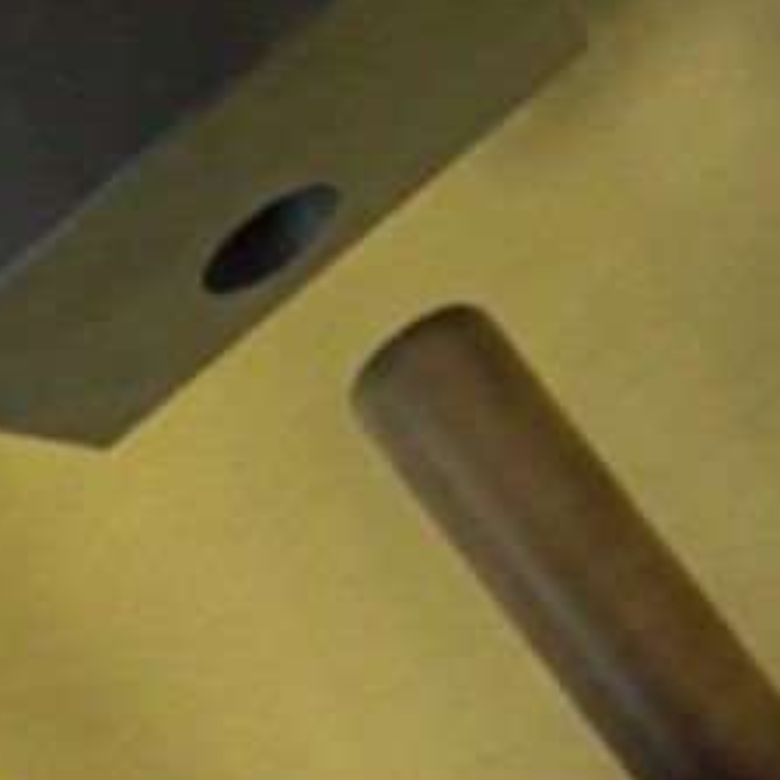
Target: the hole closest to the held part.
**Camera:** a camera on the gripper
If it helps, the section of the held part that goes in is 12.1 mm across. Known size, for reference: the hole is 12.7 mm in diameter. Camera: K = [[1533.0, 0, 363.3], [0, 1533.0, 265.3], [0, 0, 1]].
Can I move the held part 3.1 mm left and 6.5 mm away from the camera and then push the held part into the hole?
Yes. It's already straight, so go ahead.
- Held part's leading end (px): (405, 345)
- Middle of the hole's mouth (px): (271, 240)
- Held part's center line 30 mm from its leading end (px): (682, 701)
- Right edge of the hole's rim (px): (337, 190)
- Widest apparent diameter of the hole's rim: 166 px
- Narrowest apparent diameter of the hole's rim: 59 px
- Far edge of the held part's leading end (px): (417, 361)
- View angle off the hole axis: 69 degrees
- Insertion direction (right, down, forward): [-0.59, -0.75, 0.31]
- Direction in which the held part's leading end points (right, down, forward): [-0.59, -0.75, 0.31]
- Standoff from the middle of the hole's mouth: 14.8 mm
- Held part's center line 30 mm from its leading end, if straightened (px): (682, 701)
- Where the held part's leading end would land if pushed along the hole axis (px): (285, 190)
